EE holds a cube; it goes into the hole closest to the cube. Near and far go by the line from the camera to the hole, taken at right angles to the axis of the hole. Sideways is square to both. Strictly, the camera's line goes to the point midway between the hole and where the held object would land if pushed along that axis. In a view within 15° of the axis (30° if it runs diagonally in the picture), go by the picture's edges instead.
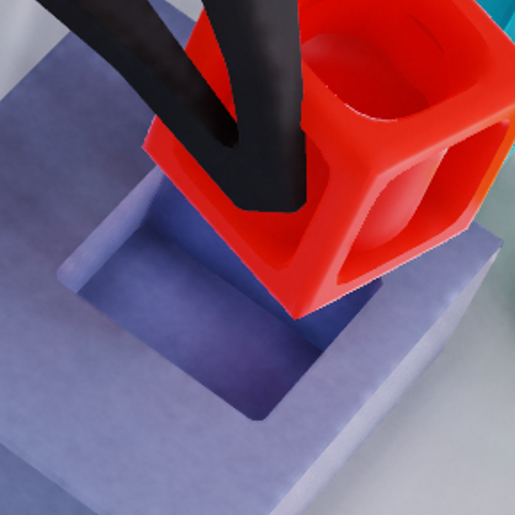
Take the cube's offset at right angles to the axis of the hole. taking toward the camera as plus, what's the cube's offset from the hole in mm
-6.0 mm
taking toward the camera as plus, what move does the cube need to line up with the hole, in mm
+6.0 mm
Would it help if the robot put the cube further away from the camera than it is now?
No
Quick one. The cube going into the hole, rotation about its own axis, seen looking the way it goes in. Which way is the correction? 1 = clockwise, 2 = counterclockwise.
2
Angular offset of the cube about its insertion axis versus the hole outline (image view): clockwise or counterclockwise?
clockwise
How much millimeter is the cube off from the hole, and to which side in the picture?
6.2 mm to the right
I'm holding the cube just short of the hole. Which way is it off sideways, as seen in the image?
Right.
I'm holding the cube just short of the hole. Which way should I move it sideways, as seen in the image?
Left.
